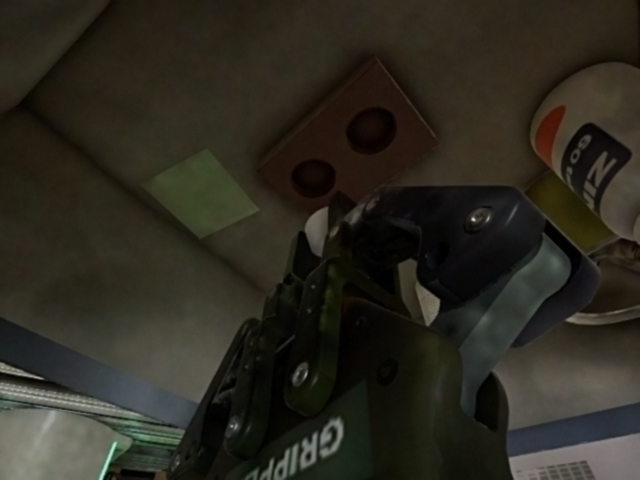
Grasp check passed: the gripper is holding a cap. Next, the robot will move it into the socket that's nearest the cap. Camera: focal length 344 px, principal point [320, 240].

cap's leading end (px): [328, 223]
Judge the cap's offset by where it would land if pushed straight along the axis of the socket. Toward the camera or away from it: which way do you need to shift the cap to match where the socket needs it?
Toward
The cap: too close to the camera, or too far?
Too far
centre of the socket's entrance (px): [313, 179]
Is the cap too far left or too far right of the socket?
right
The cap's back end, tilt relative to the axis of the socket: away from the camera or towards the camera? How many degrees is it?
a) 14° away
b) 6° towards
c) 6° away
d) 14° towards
c
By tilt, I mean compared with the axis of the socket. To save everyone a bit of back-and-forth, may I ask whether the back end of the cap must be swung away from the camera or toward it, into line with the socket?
Toward
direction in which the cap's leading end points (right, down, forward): [-0.27, -0.72, 0.64]
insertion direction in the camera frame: [-0.02, -0.68, 0.73]
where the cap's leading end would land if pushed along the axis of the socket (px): [326, 183]
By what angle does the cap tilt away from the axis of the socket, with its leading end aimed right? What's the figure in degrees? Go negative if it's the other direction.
-14
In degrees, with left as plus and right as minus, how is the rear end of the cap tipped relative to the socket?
-14°
